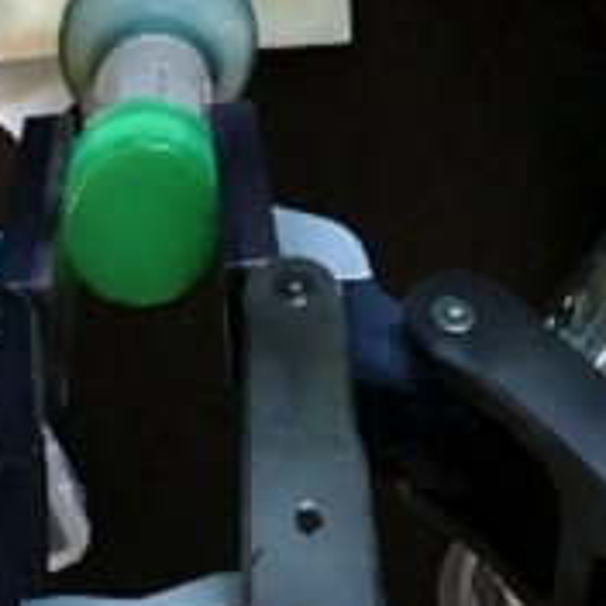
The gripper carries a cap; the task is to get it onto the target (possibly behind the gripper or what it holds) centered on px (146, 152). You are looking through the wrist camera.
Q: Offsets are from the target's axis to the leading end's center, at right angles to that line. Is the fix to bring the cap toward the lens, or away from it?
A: Toward the lens, 2.4 mm.
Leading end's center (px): (146, 171)
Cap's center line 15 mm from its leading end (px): (142, 211)
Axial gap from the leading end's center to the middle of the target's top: 2.0 mm
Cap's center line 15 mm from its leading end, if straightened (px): (142, 212)
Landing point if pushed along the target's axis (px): (146, 166)
